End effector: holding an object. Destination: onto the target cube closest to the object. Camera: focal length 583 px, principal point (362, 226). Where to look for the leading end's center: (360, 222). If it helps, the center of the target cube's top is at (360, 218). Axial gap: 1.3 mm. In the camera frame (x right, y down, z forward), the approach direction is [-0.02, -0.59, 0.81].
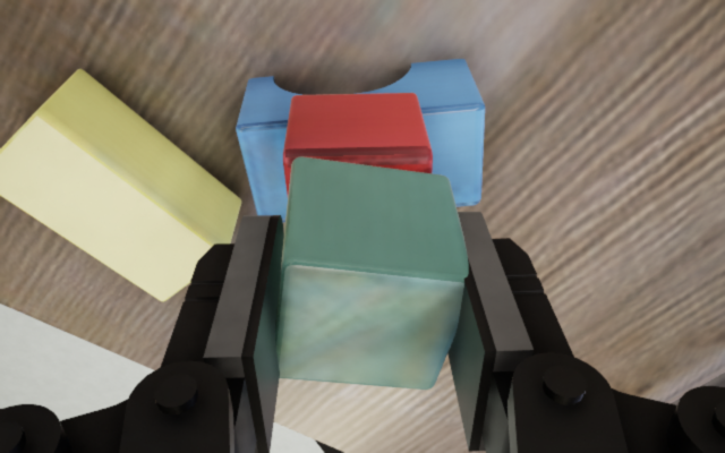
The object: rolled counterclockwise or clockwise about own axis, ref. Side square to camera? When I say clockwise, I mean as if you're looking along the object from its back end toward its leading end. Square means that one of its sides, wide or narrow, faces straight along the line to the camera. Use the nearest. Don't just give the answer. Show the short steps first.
Across its leading end, its midline runs from (285, 214) to (433, 231)
Square to the camera, that would run from (285, 226) to (435, 219)
So it's rolled about 12° clockwise
Final answer: Clockwise
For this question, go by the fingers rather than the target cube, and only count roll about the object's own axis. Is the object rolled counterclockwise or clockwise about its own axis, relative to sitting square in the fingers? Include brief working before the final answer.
Across its leading end, its midline runs from (285, 214) to (433, 231)
Square in the fingers, that would run from (285, 224) to (435, 221)
So it's rolled about 10° clockwise
Final answer: Clockwise
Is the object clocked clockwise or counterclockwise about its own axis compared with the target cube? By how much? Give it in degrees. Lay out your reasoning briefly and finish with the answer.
Across its leading end, its midline runs from (285, 214) to (433, 231)
Matched to the target cube, that would run from (285, 225) to (435, 220)
So it's rolled about 11° clockwise
Final answer: 11 deg clockwise
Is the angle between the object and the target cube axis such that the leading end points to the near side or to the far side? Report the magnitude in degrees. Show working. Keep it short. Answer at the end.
Leading end at (360, 222)
20 mm back along its center line: (363, 294)
If it were straight, that would be at (363, 289)
The difference has a component of 5.4 px to the far side
At about 4.17 px/mm, that's 5.4 / 4.17 = 1.3 mm
Its back end leans asin(1.3 / 20) = 4° that way, so its leading end points to the near side
Final answer: 4 deg to the near side
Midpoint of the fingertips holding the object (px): (362, 273)
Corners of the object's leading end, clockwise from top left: (292, 152), (452, 173), (417, 281), (279, 266)
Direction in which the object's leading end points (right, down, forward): [-0.03, -0.64, 0.77]
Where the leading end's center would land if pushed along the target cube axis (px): (360, 219)
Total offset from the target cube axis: 0.3 mm
